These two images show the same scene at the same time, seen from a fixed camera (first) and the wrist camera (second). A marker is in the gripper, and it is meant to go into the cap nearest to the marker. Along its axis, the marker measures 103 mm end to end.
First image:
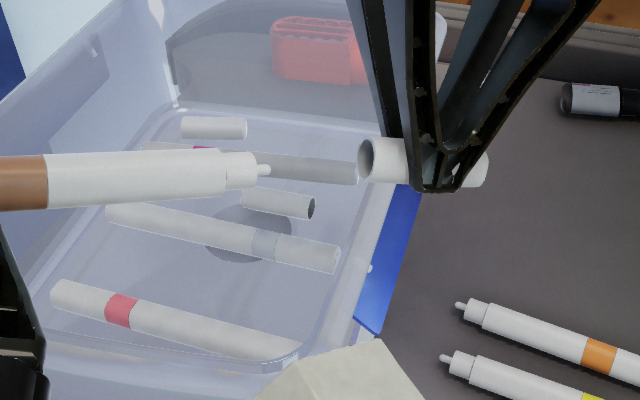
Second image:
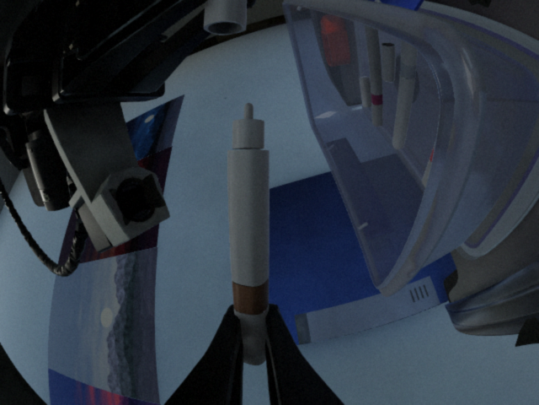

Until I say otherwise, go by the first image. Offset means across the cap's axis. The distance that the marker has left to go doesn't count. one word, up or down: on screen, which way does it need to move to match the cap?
up
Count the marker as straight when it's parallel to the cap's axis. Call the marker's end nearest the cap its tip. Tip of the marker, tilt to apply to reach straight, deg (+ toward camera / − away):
7.8°
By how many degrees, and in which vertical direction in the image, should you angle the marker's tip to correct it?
5.9° down
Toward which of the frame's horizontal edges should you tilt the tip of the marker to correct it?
Toward the bottom edge
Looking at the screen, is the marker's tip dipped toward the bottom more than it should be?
No
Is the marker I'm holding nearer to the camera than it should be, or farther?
It's farther than it should be.
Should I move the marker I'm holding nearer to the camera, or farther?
I should move it nearer.
